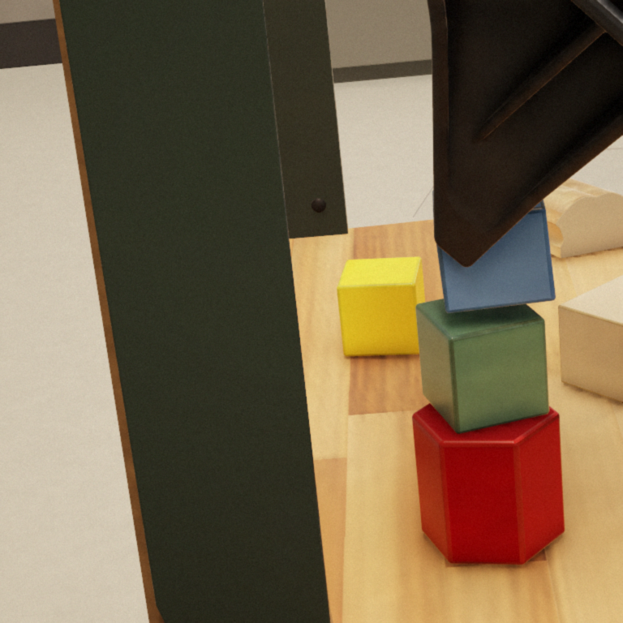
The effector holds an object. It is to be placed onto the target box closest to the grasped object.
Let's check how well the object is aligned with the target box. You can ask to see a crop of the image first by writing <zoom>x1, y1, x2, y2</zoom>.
<zoom>343, 180, 623, 460</zoom>
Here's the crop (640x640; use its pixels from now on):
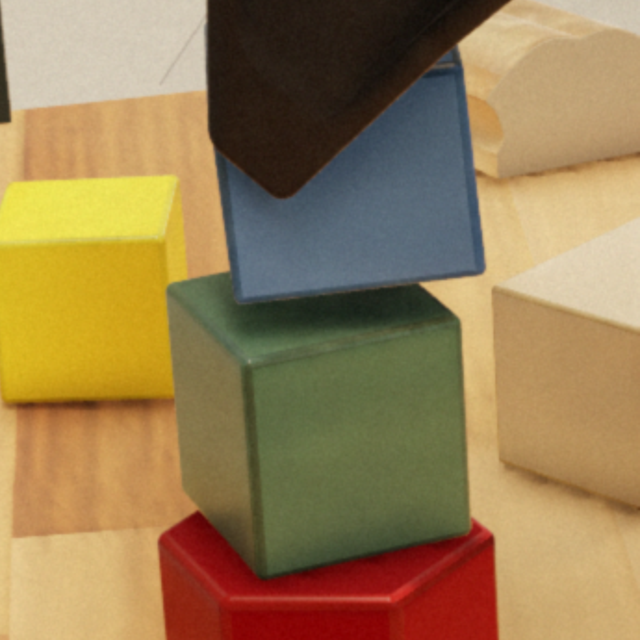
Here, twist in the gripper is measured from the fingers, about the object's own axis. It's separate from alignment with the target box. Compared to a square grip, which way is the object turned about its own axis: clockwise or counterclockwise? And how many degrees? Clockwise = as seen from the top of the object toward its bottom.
counterclockwise, 1 deg
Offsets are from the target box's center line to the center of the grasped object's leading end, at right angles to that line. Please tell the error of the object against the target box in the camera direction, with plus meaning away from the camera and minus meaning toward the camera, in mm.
+2.0 mm
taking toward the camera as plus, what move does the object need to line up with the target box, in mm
+2.0 mm
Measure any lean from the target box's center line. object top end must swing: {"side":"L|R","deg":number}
{"side":"R","deg":3}
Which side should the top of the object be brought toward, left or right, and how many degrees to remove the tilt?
Right, 3°
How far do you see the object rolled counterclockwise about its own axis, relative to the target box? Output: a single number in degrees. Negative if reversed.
-19
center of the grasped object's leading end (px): [354, 248]
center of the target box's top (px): [309, 298]
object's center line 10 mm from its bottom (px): [345, 174]
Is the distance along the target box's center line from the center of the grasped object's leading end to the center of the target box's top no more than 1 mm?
no
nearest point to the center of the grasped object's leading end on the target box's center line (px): [307, 258]
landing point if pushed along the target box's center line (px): [357, 288]
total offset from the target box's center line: 6.3 mm
